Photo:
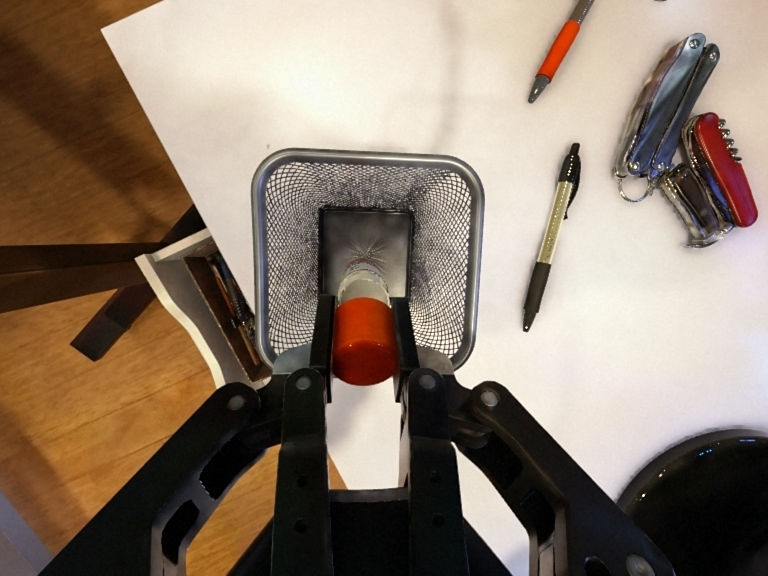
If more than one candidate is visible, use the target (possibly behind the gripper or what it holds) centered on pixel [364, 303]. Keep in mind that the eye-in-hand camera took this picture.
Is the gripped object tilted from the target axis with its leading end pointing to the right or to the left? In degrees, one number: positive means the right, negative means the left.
0

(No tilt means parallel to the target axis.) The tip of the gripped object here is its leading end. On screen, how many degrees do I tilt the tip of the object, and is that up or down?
29°, down

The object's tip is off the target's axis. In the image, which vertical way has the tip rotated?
Up

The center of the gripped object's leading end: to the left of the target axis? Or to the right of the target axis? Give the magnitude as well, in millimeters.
left, 0.4 mm

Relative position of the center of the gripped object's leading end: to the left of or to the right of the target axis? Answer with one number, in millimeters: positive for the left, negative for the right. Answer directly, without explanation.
0.4

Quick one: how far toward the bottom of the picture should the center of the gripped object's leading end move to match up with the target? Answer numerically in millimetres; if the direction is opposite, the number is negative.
-5.2

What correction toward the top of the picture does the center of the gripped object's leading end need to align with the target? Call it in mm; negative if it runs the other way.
5.2
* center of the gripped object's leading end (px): [363, 321]
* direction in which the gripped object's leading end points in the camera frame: [-0.06, -0.62, 0.78]
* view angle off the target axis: 12 degrees

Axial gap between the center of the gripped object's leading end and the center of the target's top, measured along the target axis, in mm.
Hard to tell when looking along the axis: about 0 to 16 mm. A side view would settle it.
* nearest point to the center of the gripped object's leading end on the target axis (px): [364, 309]
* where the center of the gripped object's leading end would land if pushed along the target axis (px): [363, 314]
